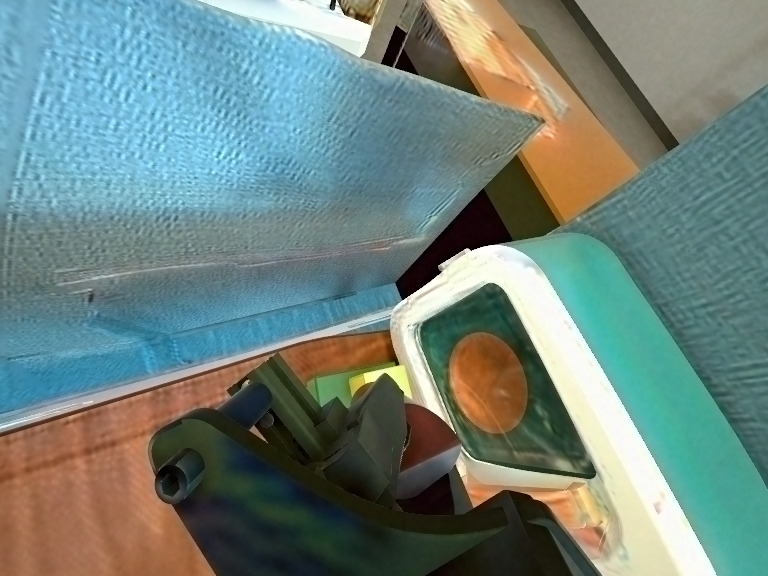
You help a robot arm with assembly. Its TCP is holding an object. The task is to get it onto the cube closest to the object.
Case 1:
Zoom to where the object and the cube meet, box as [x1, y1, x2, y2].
[260, 250, 550, 540]
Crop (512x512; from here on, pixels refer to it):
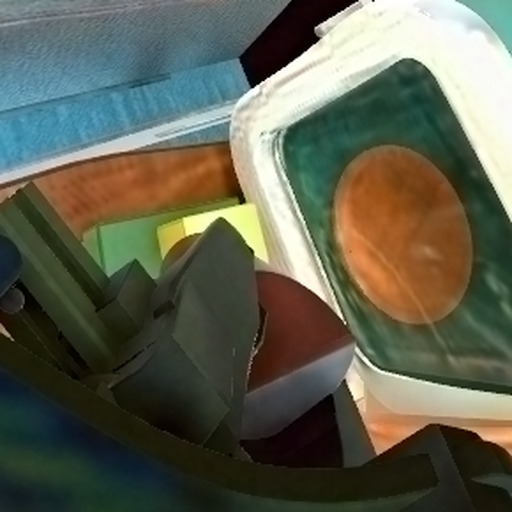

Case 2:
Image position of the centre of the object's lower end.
(202, 278)

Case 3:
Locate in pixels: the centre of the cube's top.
(230, 252)

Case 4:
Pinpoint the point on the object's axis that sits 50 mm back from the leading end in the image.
(242, 325)

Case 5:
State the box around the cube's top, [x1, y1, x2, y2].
[181, 200, 277, 311]

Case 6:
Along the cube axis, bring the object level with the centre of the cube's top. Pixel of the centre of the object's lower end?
(187, 279)

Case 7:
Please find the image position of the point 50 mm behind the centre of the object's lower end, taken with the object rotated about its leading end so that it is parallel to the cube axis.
(286, 271)

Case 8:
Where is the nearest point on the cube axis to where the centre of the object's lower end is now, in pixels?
(247, 250)

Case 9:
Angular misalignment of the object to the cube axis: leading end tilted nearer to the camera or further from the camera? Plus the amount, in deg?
Further, 13.4°

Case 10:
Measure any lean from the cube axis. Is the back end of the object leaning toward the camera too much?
Yes

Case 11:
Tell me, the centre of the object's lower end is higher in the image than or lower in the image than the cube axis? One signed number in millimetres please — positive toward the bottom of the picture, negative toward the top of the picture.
6.5

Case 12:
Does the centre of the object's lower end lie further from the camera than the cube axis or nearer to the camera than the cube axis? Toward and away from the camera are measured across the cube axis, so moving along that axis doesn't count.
Nearer

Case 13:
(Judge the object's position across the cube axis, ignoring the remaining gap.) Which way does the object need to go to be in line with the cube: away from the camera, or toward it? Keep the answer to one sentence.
It needs to go away from the camera.

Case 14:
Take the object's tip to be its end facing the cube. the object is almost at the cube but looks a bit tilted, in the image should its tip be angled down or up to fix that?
its tip should be angled down.

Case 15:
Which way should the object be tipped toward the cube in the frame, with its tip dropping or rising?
dropping
